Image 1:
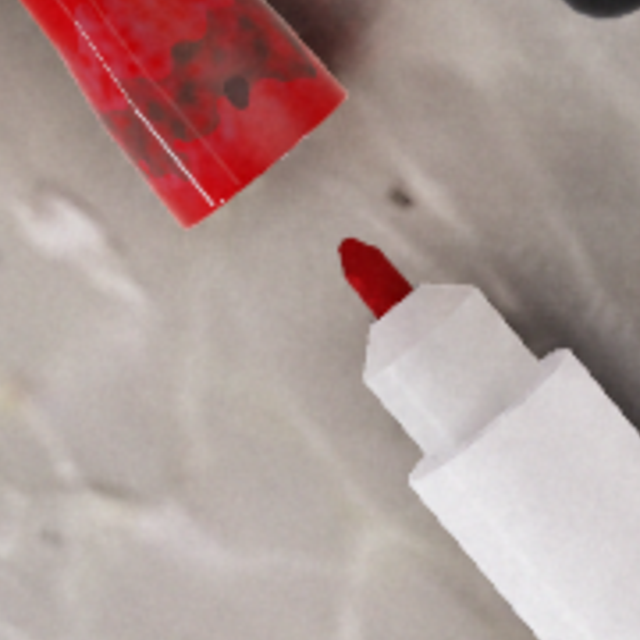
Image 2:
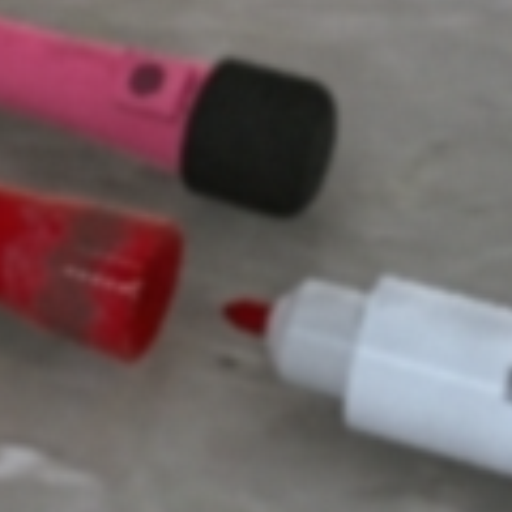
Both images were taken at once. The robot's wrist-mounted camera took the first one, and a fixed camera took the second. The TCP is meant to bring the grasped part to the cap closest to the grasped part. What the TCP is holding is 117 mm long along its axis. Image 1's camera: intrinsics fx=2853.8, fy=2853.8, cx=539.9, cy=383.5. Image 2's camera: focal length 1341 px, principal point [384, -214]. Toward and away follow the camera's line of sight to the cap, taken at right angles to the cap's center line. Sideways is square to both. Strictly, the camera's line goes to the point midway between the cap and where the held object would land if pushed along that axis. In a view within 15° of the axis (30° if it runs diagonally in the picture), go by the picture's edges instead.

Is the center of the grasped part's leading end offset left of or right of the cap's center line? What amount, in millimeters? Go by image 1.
0.5 mm right

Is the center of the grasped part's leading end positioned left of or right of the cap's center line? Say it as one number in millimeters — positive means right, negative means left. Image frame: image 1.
0.5

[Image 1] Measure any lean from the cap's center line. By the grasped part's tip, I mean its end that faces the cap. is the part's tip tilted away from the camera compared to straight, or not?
yes

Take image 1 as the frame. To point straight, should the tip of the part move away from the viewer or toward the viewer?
toward

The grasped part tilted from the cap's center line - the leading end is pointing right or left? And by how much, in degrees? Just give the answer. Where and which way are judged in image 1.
0°
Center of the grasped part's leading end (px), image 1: [341, 239]
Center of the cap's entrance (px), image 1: [267, 163]
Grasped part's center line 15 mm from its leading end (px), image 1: [487, 414]
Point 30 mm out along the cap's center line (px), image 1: [557, 509]
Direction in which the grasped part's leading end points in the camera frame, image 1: [-0.63, -0.76, -0.13]
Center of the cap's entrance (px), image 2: [155, 293]
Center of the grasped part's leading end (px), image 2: [221, 308]
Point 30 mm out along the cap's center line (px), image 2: [444, 385]
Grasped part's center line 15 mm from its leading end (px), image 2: [365, 349]
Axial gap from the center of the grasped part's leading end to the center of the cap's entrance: 6.8 mm
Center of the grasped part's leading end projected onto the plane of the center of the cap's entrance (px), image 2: [158, 288]
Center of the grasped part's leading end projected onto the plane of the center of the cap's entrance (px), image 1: [274, 158]
